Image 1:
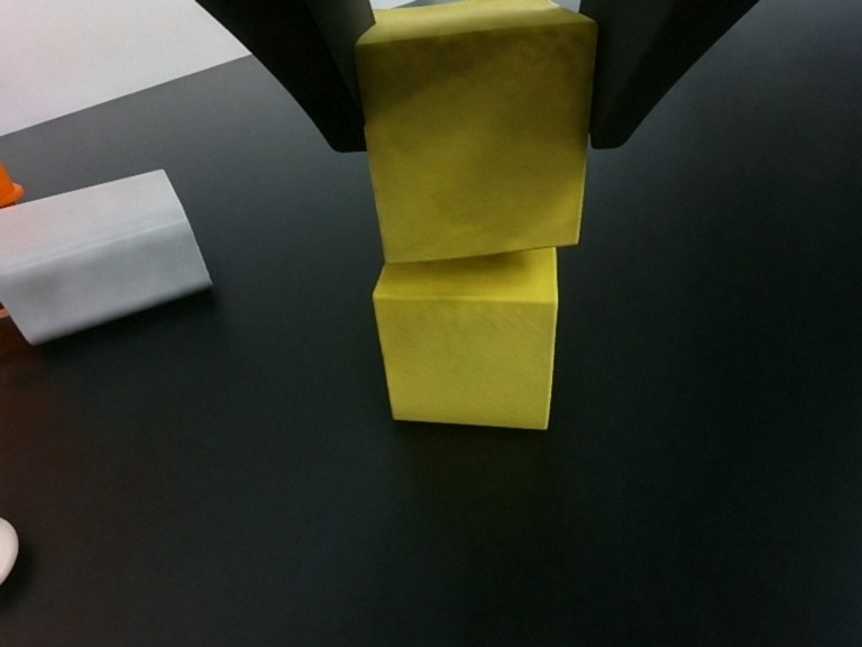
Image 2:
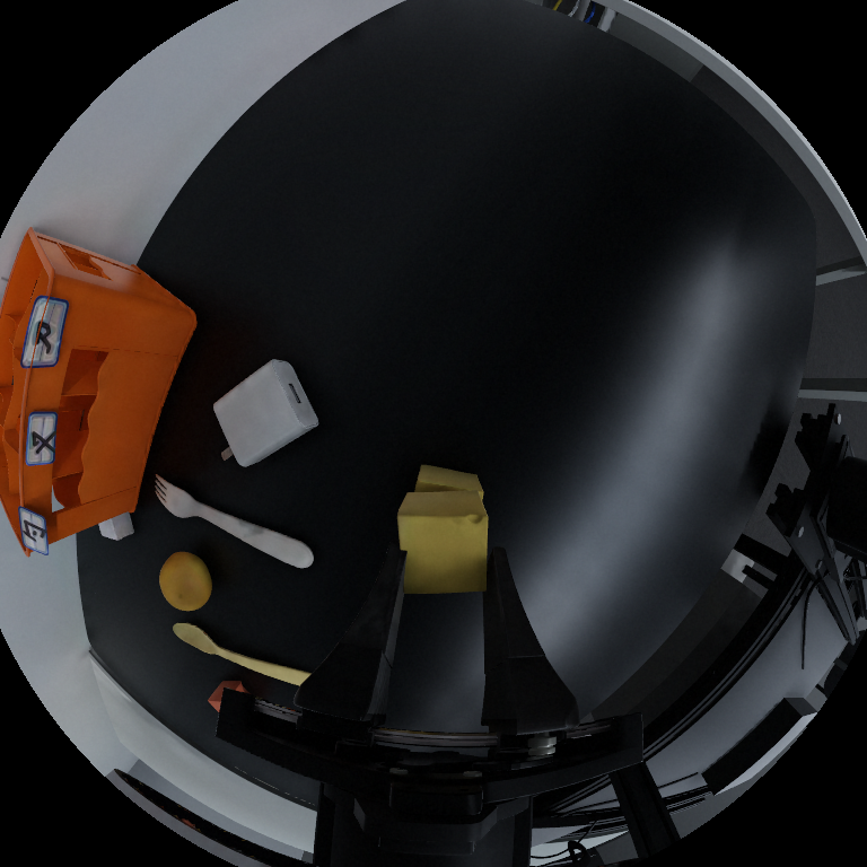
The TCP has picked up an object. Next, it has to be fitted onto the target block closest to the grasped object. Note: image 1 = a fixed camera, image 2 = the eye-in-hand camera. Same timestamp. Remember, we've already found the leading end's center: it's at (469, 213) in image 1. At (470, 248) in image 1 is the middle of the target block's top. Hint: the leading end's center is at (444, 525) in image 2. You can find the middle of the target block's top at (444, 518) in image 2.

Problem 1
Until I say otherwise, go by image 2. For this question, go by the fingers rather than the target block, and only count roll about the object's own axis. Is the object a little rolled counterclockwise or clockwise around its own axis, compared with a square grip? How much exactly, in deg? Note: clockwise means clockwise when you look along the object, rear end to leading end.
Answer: Counterclockwise, 7°

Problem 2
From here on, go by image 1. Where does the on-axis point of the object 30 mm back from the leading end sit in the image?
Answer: (463, 44)

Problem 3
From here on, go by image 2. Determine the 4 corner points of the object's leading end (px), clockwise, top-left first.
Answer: (406, 492), (478, 489), (479, 555), (411, 557)

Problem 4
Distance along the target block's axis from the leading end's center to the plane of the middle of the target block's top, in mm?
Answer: 8 mm

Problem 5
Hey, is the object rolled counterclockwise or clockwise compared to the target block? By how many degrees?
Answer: Counterclockwise, 14°

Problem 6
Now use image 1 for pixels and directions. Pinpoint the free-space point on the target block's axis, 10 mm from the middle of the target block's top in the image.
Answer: (468, 203)

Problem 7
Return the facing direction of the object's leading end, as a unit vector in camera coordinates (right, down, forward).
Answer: [0.07, 0.80, 0.60]

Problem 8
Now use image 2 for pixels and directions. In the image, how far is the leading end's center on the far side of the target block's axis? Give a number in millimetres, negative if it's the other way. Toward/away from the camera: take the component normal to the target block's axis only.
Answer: 0

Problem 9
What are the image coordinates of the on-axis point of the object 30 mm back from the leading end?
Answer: (443, 552)

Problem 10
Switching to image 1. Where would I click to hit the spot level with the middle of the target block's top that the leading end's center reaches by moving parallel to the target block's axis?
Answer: (470, 249)

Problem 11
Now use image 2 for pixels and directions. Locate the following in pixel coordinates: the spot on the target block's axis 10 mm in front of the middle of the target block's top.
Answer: (444, 526)

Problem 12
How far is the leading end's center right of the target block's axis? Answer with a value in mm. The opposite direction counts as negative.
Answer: 0

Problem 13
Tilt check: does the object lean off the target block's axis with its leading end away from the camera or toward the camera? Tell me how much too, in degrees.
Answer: 0°

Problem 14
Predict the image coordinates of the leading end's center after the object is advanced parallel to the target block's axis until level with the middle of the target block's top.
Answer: (444, 519)
